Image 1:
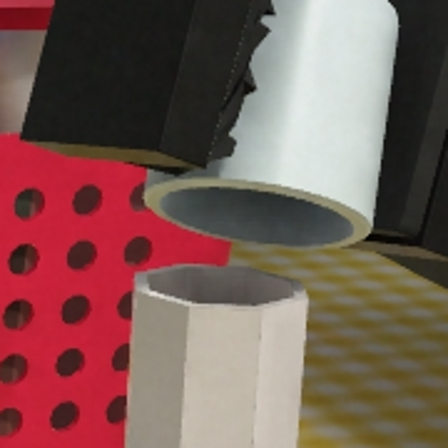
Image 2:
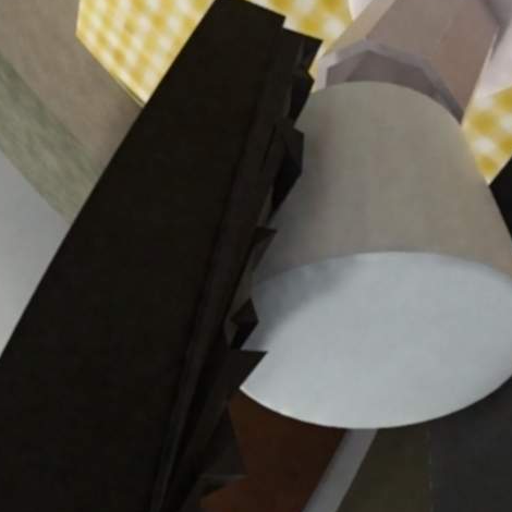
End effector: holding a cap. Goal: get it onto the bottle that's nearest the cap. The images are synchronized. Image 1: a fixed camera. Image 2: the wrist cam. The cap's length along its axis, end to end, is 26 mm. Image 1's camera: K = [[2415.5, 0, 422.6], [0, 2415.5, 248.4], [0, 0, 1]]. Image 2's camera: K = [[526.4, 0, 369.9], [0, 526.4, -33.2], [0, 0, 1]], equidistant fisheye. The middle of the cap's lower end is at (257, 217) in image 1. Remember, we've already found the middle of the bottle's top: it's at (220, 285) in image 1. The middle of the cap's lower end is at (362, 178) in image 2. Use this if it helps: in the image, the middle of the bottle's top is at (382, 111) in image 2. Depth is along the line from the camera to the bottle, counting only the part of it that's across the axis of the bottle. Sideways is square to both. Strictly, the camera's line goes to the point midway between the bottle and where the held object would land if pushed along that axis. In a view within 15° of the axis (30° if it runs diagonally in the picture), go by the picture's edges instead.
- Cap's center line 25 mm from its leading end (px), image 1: (287, 9)
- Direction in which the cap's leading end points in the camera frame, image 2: [-0.06, -0.22, 0.97]

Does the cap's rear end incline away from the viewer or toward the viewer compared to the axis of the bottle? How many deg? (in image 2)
Toward, 21 degrees

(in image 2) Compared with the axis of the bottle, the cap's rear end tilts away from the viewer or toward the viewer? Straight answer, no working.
Toward

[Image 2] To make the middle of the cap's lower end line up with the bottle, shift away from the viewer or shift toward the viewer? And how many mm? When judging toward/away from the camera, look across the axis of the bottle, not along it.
Toward, 3.0 mm
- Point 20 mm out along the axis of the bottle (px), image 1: (233, 111)
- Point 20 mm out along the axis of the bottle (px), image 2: (308, 228)

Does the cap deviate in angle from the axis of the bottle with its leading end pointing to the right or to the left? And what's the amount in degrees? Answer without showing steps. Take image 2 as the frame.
Left, 19 degrees

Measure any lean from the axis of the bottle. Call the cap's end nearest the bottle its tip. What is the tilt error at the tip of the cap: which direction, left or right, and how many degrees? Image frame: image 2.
Left, 19°
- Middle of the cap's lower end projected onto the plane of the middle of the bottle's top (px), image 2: (388, 134)
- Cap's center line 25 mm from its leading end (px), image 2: (379, 353)
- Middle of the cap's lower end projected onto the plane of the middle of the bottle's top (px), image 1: (251, 290)
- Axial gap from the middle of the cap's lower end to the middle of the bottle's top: 8.4 mm

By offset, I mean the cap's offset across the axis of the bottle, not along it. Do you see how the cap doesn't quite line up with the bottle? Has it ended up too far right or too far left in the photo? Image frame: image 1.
It's ended up too far right.
